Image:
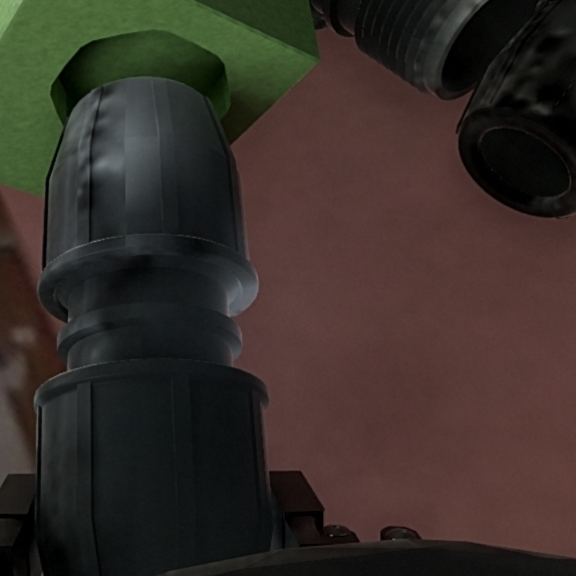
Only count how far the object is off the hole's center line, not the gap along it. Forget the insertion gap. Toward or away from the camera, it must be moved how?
Toward the camera
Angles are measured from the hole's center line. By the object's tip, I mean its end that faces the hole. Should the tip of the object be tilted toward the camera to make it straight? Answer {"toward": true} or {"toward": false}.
{"toward": false}
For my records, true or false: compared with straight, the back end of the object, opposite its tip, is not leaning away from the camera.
False
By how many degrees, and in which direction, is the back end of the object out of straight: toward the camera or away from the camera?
5°, away from the camera
